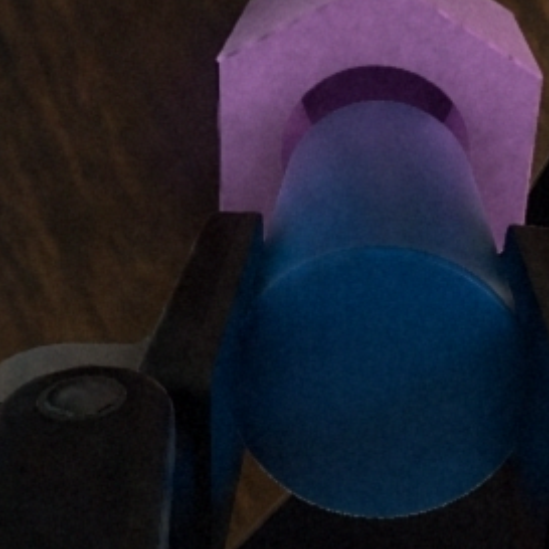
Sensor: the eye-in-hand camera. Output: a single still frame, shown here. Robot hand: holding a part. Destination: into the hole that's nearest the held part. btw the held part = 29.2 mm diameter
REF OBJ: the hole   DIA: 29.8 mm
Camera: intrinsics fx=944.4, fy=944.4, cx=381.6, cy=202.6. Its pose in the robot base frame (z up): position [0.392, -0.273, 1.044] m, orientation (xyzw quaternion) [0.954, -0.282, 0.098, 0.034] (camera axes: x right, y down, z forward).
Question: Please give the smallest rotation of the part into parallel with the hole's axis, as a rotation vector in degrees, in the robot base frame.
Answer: [5, -4, 1]
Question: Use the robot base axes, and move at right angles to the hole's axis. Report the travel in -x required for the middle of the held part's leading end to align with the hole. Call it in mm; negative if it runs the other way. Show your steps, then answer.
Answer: Move right ≈ -0.6 mm, along [0.81, -0.55, 0.20]
Move away from the camera ≈ -3.8 mm, along [-0.44, -0.80, -0.42]
x: -0.6 × 0.81 + -3.8 × -0.44 = 1.2 mm
Final answer: -1.2
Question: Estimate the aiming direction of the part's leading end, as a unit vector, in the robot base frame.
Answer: [0.33, 0.17, -0.93]
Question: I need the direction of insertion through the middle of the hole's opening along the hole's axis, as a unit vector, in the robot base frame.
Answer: [0.39, 0.25, -0.89]
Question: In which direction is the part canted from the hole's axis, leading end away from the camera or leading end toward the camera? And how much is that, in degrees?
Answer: away, 6°
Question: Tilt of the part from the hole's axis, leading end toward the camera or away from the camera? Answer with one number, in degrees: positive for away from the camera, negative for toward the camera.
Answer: +6
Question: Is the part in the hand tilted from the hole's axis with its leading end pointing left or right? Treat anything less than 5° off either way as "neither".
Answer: neither
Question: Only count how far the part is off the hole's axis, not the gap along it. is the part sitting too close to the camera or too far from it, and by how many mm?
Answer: too far from the camera, 3.8 mm
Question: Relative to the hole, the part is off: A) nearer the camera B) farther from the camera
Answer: B
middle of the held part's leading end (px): (378,191)
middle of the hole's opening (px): (375,156)
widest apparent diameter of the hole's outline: 190 px
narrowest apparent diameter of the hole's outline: 175 px
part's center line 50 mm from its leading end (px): (380,343)
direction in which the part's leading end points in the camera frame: [-0.01, -0.33, 0.94]
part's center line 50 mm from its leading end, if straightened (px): (375,388)
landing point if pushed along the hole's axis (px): (379,179)
